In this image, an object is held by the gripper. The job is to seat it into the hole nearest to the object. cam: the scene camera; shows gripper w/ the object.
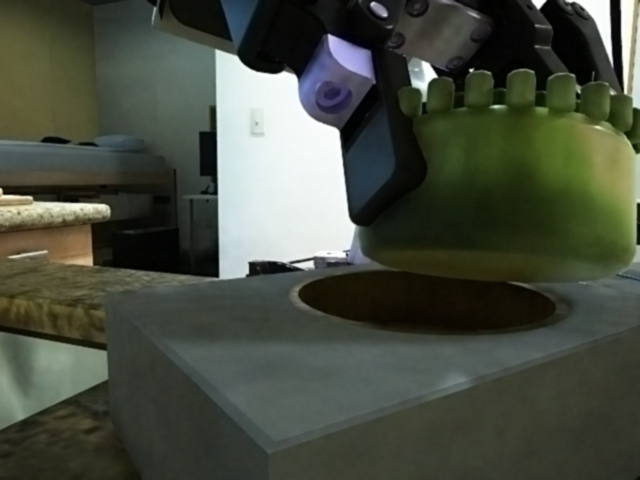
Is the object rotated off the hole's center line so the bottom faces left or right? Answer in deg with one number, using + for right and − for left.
-1.2

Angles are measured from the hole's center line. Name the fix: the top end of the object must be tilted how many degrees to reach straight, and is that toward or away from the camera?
16.8 degrees toward the camera

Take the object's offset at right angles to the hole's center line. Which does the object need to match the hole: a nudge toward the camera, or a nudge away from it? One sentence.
It needs a nudge away from the camera.

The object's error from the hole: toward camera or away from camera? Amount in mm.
Toward camera, 4 mm.
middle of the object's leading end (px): (484, 269)
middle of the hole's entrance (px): (420, 293)
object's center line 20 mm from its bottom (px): (488, 187)
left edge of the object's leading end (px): (362, 260)
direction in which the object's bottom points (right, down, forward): [-0.10, 0.98, -0.15]
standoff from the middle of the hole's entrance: 8 mm
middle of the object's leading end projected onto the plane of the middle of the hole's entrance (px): (482, 301)
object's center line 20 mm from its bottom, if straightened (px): (488, 184)
